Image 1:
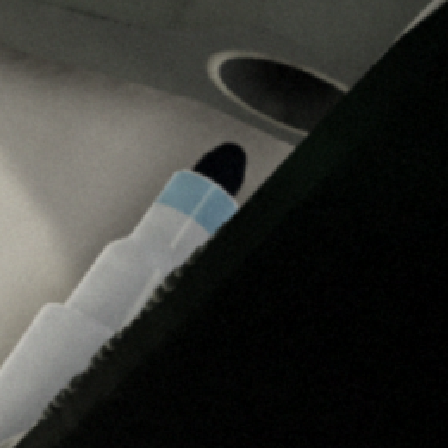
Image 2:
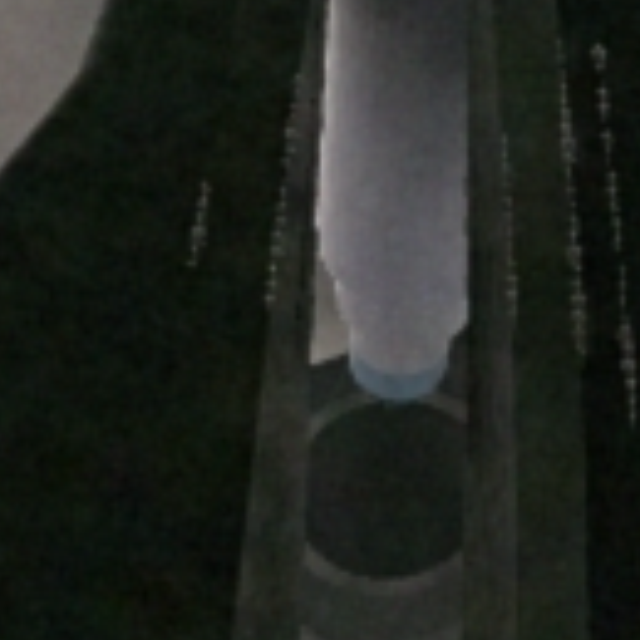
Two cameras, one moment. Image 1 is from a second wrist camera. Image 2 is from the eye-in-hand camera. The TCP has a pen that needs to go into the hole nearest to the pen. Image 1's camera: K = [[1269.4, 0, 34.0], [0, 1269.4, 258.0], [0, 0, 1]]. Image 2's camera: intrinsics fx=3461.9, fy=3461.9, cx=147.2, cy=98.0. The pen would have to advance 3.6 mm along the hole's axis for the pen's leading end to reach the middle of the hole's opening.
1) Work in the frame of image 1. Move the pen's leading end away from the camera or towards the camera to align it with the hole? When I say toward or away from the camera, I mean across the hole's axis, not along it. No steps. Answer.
Towards
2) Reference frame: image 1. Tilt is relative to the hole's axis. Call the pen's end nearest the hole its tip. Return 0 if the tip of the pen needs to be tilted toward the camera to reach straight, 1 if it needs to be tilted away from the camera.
0
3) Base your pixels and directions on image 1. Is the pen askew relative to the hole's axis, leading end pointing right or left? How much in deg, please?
9° right
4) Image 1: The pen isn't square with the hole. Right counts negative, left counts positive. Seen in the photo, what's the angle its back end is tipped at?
9°
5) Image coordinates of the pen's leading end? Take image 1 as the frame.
(237, 147)
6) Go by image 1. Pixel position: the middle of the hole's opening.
(294, 99)
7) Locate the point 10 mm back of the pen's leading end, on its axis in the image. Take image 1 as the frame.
(156, 267)
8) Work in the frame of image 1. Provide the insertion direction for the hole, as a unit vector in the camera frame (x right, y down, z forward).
[0.42, -0.89, 0.15]
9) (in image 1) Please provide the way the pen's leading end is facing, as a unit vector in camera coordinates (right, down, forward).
[0.56, -0.80, 0.21]
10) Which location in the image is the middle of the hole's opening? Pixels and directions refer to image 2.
(390, 488)
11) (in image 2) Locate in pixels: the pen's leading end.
(393, 395)
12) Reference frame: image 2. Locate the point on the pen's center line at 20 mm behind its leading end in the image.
(414, 192)
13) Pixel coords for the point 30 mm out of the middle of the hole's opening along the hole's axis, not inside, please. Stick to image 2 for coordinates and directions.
(304, 184)
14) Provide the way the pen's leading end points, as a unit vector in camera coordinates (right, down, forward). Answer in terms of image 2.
[0.01, 0.55, 0.83]
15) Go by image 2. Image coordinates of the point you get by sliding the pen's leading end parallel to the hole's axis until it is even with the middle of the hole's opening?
(402, 428)
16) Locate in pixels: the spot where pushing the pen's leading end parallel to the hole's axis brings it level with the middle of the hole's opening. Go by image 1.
(258, 100)
